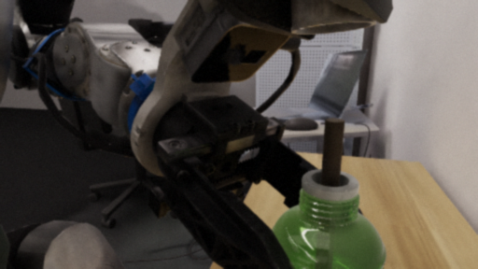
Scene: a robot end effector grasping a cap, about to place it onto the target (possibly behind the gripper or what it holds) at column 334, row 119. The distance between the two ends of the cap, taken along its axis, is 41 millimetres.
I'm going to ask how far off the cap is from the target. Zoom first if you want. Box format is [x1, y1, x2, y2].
[260, 0, 460, 200]
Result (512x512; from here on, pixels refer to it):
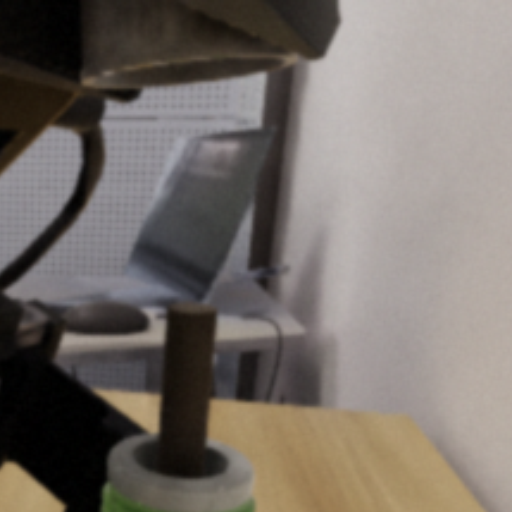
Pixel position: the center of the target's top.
[191, 307]
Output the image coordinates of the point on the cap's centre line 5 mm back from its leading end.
[184, 34]
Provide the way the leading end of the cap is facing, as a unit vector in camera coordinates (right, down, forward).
[0.07, 0.98, 0.18]
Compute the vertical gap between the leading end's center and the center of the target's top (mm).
31.5 mm
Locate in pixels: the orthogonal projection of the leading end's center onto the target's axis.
[210, 72]
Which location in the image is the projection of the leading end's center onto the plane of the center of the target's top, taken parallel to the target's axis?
[169, 300]
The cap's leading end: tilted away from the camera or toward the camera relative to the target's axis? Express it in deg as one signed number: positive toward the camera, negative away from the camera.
5
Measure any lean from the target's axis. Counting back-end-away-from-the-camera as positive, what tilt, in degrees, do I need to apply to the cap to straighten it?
-5 degrees
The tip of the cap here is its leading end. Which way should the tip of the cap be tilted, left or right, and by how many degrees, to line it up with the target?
Left, 5 degrees
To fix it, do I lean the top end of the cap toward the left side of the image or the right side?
Right side
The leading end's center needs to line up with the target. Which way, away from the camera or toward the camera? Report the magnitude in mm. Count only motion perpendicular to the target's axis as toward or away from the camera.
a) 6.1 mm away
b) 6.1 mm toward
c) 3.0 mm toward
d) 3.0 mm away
c
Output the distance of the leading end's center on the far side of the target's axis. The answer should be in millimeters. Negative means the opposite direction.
3.0
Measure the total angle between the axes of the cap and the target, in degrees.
7°
